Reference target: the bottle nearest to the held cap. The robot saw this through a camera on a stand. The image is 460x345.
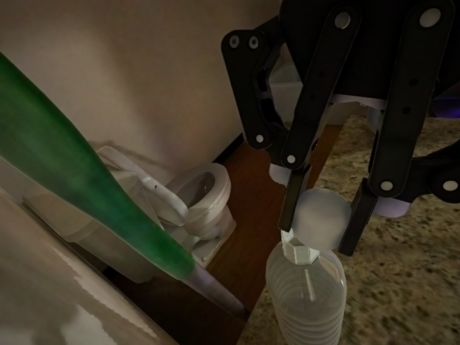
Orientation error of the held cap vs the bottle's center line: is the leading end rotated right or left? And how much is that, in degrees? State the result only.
11° left

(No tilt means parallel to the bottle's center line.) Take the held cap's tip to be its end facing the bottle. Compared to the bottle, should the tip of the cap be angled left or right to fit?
Right.

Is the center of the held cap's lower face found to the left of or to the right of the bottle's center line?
right

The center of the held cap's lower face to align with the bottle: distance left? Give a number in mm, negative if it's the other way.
+10.3

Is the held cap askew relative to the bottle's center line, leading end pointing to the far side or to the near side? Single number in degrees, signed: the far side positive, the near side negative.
+1

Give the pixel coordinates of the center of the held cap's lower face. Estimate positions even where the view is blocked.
(316, 228)

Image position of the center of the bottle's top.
(298, 232)

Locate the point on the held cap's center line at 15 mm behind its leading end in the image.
(321, 212)

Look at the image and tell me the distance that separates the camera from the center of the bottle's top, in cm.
14.8 cm

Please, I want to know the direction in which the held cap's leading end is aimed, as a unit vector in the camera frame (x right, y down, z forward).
[0.07, 0.75, 0.65]

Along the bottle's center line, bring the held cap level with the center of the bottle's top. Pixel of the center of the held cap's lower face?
(316, 234)

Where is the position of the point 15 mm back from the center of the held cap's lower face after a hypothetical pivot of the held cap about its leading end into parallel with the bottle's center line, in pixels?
(316, 211)
